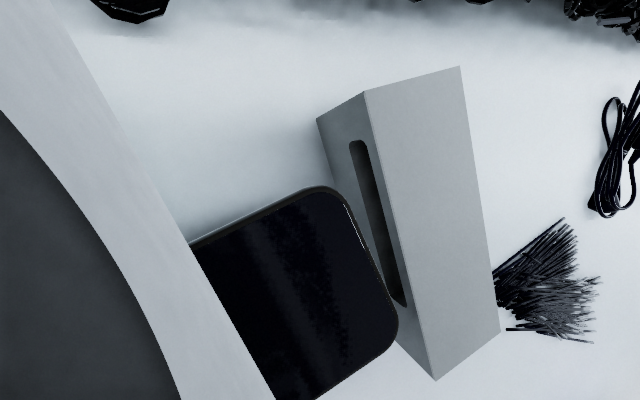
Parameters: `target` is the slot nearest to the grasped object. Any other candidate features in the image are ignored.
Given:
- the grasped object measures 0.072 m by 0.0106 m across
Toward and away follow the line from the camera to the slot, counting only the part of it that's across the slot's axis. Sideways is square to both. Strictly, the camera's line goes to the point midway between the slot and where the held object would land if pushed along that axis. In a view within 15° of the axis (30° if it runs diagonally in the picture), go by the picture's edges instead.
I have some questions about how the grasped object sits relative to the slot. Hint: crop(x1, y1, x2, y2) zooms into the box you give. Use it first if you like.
crop(190, 60, 530, 400)
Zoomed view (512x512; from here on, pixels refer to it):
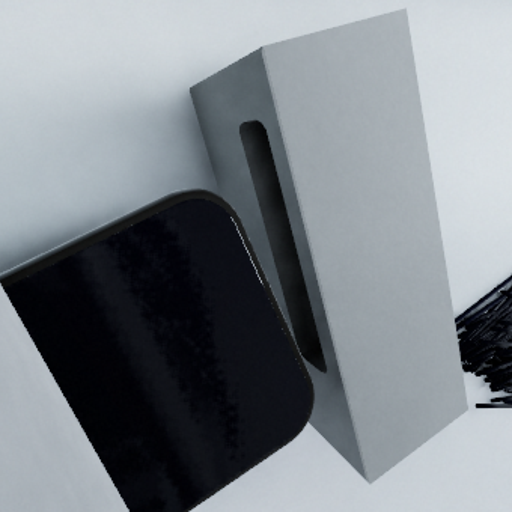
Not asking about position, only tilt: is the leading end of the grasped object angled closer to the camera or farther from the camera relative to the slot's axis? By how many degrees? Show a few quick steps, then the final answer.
If it were straight, the grasped object would be seen about 68° from end-on
It's seen about 74° from end-on
Its rear end leans 74 - 68 = 6° farther from the camera, so its leading end points closer to the camera
Answer: 6 deg closer
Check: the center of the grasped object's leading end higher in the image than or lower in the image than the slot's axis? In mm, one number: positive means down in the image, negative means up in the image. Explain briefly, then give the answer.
Leading end at (271, 295), slot at (284, 253)
Gap along the axis ≈ 9.3 mm
Pushed straight in, it lands at (299, 281)
Its miss has a component of 31.5 px down in the image
Scale that way ≈ 3.75 px/mm
Offset = 31.5 / 3.75 = 8.4 mm
Answer: +8.4
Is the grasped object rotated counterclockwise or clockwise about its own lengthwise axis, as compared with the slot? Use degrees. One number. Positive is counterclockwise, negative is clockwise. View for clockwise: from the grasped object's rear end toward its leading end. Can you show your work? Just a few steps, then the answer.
Across its leading end, its midline runs from (227, 197) to (312, 386)
Matched to the slot, that would run from (232, 197) to (305, 379)
So it's rolled about 7° counterclockwise
Answer: +7
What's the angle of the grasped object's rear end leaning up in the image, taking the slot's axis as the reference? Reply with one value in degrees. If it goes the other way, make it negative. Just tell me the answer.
-3
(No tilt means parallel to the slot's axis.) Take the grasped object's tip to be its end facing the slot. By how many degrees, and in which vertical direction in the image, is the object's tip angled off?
3° up
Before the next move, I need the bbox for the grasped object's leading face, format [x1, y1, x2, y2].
[221, 197, 322, 395]
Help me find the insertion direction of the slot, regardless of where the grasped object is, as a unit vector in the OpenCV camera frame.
[0.89, -0.35, 0.30]
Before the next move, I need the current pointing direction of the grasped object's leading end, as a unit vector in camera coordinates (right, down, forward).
[0.88, -0.44, 0.20]
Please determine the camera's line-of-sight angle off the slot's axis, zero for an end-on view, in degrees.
63
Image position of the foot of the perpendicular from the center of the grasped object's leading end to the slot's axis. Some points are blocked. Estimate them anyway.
(256, 267)
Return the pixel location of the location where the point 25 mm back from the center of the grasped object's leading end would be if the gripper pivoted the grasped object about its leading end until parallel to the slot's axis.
(186, 338)
